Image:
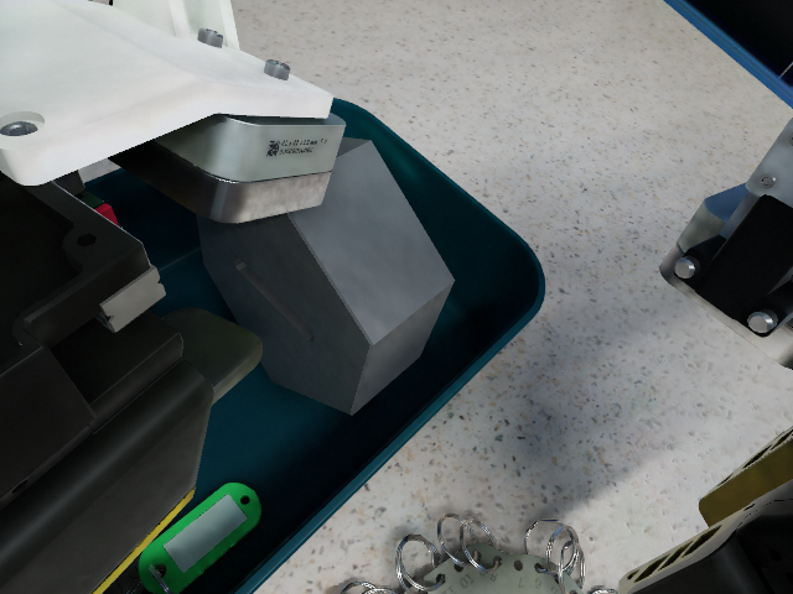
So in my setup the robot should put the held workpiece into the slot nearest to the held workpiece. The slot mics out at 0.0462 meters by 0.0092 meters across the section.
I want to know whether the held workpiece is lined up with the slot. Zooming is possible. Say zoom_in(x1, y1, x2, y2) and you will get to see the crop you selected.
zoom_in(130, 210, 340, 420)
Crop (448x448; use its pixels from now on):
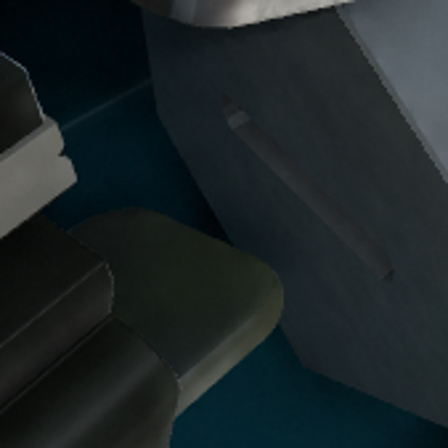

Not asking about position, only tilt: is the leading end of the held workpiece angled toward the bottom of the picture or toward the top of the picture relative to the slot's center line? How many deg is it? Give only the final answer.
4.7° up

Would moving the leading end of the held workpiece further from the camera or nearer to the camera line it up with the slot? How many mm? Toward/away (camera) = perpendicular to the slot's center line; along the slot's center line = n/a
0 mm

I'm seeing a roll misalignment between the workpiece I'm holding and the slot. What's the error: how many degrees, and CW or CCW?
21.7° CCW

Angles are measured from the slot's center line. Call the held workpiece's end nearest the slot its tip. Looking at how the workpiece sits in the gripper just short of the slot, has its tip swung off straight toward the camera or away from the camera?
Its tip has swung 8.9° away from the camera.

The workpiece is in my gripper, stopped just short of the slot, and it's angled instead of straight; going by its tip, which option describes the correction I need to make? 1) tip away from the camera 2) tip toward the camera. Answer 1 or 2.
2

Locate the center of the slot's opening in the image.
[304, 187]

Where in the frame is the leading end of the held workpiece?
[212, 243]

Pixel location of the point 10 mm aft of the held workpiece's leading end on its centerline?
[166, 279]

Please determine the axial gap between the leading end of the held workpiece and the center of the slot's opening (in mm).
19

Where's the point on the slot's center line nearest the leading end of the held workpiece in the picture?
[213, 245]
